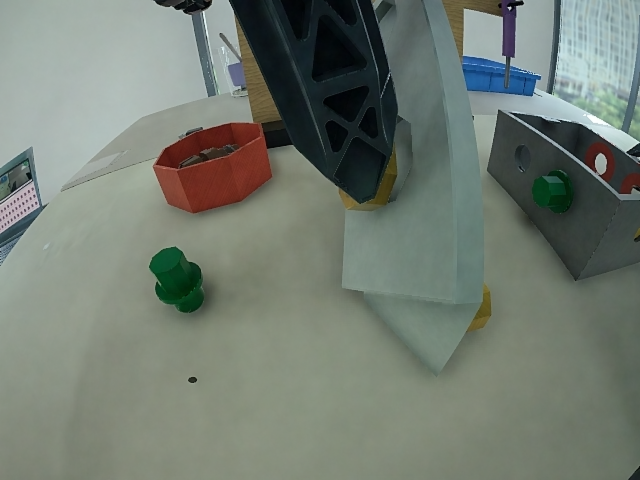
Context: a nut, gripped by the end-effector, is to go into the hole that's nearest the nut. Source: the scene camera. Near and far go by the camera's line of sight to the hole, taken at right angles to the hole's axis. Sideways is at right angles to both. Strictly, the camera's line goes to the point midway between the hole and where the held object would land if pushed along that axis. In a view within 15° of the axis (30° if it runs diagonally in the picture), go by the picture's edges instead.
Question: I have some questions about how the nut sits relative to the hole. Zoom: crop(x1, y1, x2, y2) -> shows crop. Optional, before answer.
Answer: crop(290, 70, 520, 300)
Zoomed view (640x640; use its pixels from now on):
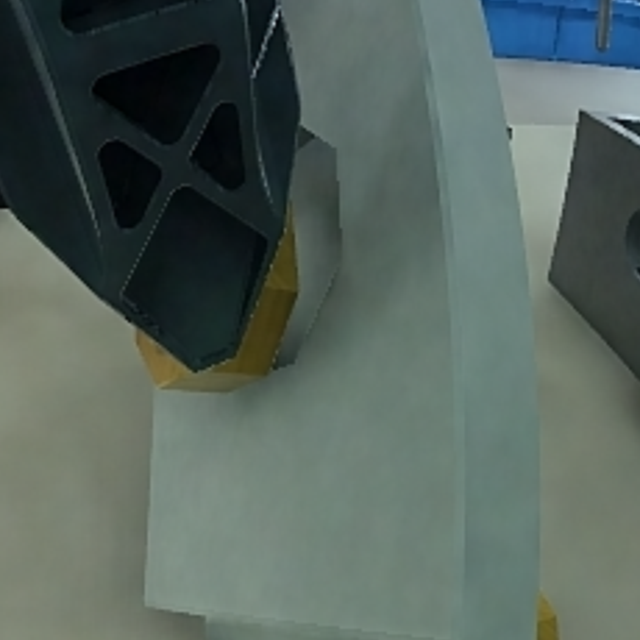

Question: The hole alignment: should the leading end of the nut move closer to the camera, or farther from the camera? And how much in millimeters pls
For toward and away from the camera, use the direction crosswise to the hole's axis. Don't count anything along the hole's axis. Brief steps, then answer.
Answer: Leading end at (243, 281), hole at (262, 249)
Gap along the axis ≈ 1.6 mm
Pushed straight in, it lands at (254, 284)
Its miss has a component of 0.6 px farther from the camera
Scale that way ≈ 3.78 px/mm
Offset = 0.6 / 3.78 = 0.2 mm
So: 0.2 mm closer

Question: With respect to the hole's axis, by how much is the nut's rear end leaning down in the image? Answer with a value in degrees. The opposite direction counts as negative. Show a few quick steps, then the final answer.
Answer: Leading end at (243, 281)
10 mm back along its center line: (170, 272)
If it were straight, that would be at (172, 266)
The difference has a component of 6.5 px down in the image
At about 8.12 px/mm, that's 6.5 / 8.12 = 0.8 mm
Its rear end leans asin(0.8 / 10) = 5° that way, so its leading end points up in the image
So: +5

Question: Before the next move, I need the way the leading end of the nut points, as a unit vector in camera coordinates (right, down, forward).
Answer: [0.96, 0.03, 0.27]

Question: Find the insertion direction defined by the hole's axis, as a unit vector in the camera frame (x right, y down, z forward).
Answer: [0.94, 0.09, 0.32]

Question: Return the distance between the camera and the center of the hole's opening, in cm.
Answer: 10.2 cm
